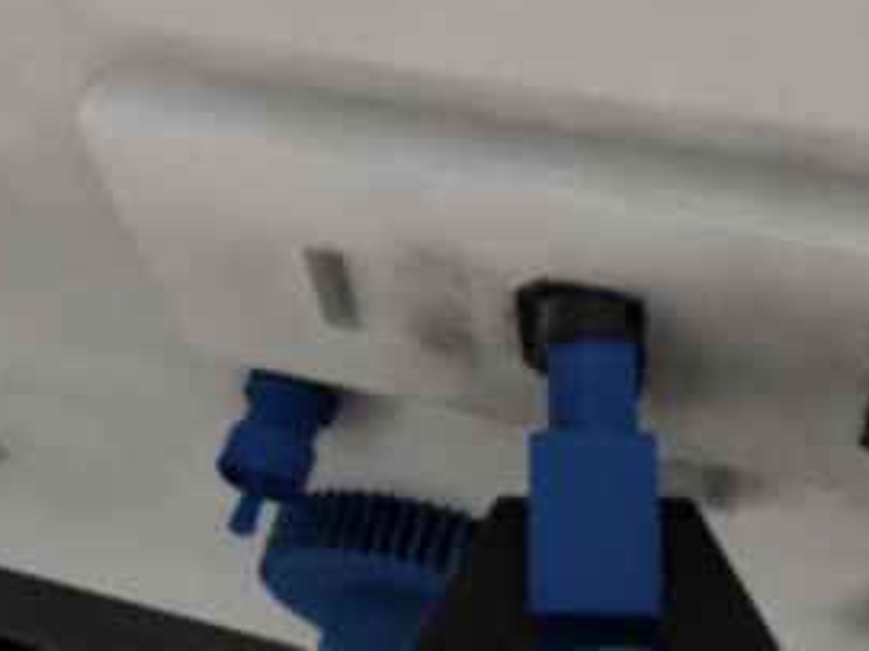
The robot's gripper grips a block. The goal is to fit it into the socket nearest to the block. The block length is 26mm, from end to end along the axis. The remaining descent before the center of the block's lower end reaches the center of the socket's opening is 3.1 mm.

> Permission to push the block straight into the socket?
Not yet. Tilt the block's tail end 13 deg to the left and 8 deg toward the viewer, pivoting on its leading end. Move the block 1.4 mm to the left and 2.3 mm away from the viewer. Then guide it straight in.
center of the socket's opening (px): [582, 339]
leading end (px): [591, 357]
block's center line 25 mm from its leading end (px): [596, 615]
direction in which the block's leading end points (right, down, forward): [0.04, -0.83, 0.56]
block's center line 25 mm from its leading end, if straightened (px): [539, 595]
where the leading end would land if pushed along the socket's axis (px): [597, 332]
